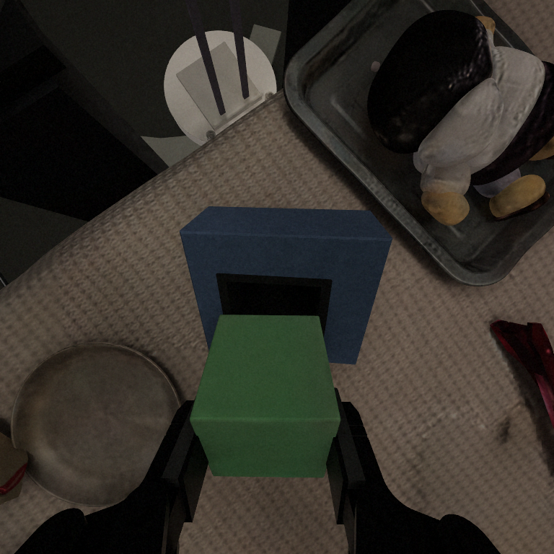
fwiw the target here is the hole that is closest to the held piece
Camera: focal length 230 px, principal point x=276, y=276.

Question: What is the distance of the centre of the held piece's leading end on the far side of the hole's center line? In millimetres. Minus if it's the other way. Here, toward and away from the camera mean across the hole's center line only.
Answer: 7
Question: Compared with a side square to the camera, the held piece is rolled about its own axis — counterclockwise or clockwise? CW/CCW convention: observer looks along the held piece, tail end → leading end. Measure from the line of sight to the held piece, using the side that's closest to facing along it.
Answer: Counterclockwise
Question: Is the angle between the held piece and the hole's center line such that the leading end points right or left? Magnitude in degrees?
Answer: Left, 4°
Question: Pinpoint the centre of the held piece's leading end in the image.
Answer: x=270, y=347
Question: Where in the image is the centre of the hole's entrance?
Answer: x=273, y=319
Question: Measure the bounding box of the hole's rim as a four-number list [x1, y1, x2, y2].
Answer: [226, 281, 321, 351]
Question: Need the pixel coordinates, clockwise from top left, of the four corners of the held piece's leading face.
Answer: x=219, y=313, x=320, y=314, x=312, y=375, x=231, y=374
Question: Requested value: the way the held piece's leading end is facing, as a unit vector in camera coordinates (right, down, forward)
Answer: [0.02, -0.55, 0.84]
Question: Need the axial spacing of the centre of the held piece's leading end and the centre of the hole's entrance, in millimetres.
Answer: 15 mm
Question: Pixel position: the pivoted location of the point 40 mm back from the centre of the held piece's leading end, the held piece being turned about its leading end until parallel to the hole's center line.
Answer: x=259, y=425
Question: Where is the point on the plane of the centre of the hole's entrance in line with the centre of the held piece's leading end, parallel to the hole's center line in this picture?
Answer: x=273, y=328
